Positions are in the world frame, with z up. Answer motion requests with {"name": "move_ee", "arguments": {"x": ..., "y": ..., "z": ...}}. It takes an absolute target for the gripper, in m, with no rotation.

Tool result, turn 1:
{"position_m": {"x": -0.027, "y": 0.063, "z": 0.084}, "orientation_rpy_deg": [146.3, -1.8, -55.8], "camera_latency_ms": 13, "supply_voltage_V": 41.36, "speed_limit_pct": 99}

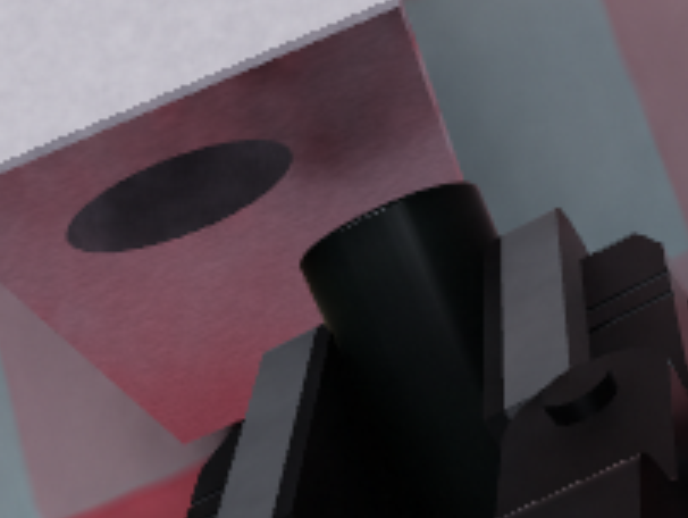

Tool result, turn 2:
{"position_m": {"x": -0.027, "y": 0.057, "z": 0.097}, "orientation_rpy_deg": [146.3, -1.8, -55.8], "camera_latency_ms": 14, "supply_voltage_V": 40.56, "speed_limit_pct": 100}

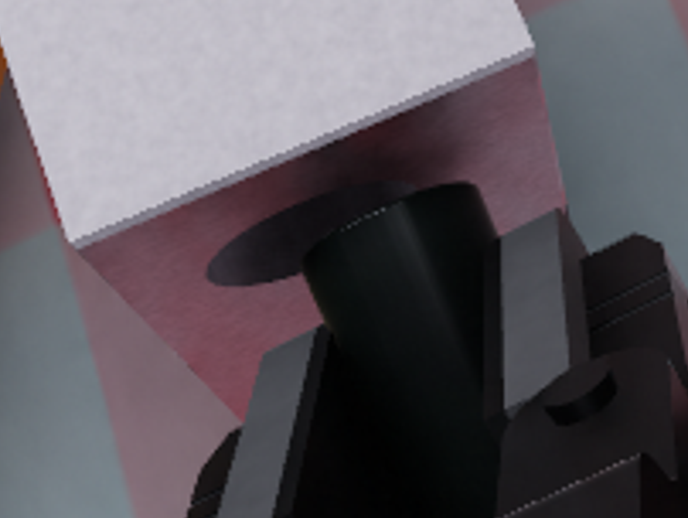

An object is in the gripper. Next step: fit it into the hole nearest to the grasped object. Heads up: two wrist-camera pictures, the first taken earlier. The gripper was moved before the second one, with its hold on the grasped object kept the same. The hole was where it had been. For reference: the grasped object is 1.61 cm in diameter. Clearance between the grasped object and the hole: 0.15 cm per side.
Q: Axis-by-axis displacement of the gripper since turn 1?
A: {"x": 0.000, "y": -0.006, "z": 0.013}
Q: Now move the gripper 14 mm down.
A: {"name": "move_ee", "arguments": {"x": -0.027, "y": 0.057, "z": 0.083}}
